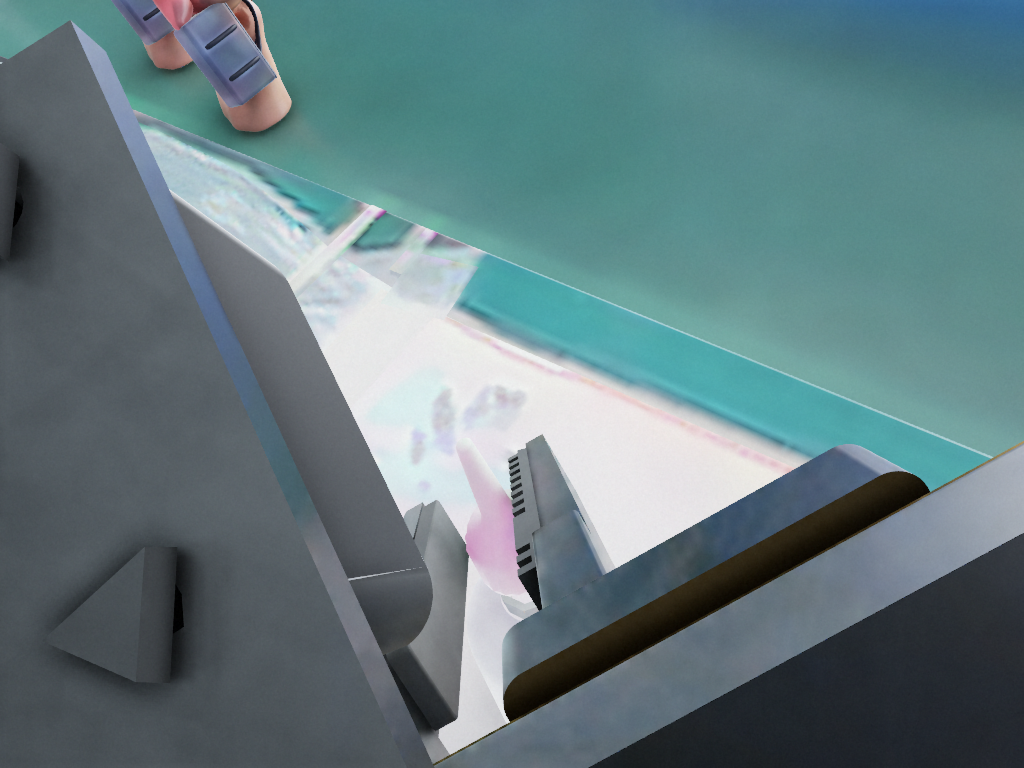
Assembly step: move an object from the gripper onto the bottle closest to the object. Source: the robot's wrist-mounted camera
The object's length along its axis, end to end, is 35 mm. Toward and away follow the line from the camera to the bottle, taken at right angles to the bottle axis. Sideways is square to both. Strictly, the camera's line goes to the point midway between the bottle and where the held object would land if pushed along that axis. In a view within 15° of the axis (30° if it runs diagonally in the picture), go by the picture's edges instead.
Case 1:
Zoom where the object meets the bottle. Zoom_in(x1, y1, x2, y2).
zoom_in(390, 370, 710, 690)
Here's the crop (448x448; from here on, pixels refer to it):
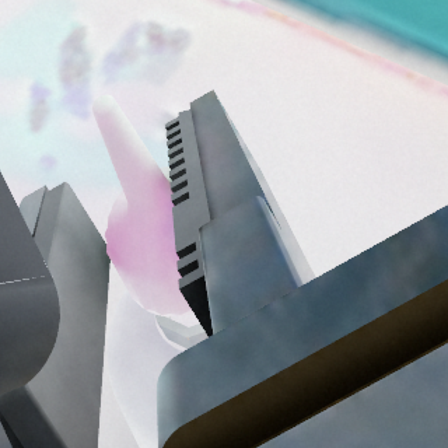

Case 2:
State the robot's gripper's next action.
Tilt the object's top 7.0° closer to the camera, pivoting on its leading end. Move the object 0.9 mm left and 1.6 mm farther from the camera. Then push it straight on.
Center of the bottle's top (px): (192, 293)
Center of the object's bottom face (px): (183, 261)
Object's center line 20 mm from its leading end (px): (137, 178)
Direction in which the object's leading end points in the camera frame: [0.28, 0.65, 0.70]
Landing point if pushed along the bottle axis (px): (202, 300)
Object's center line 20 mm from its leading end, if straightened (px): (147, 192)
